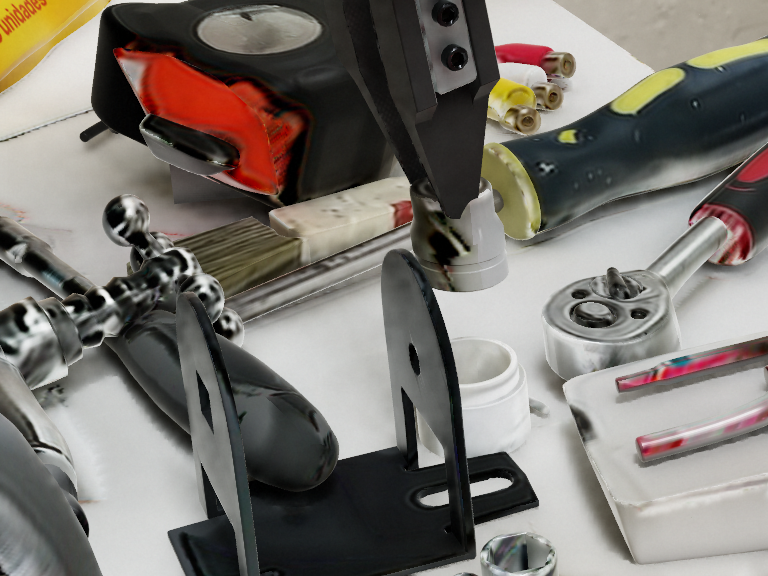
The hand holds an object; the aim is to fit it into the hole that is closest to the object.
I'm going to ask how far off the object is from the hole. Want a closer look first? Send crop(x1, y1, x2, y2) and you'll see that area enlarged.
crop(350, 210, 670, 530)
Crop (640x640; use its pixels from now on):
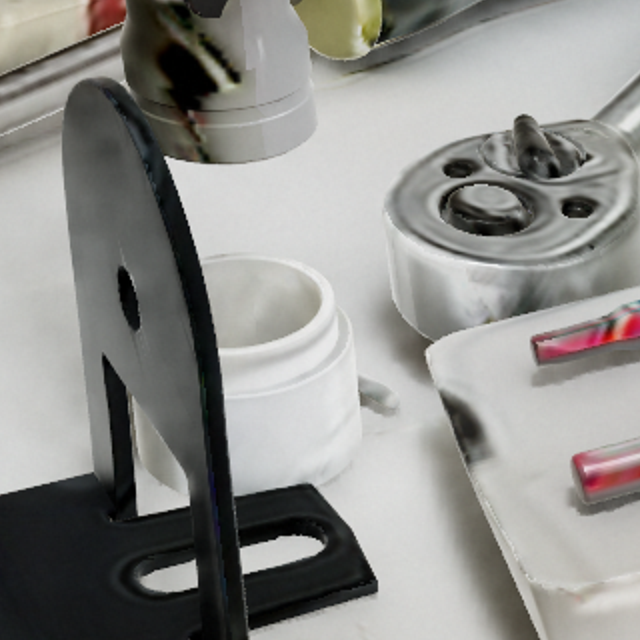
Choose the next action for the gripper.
Move the object 12.1 mm to the far side. Then guide it straight in.
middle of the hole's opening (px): (234, 301)
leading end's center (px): (226, 129)
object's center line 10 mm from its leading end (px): (219, 50)
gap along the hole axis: 29.1 mm
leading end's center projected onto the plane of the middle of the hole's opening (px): (241, 353)
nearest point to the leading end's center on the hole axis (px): (219, 81)
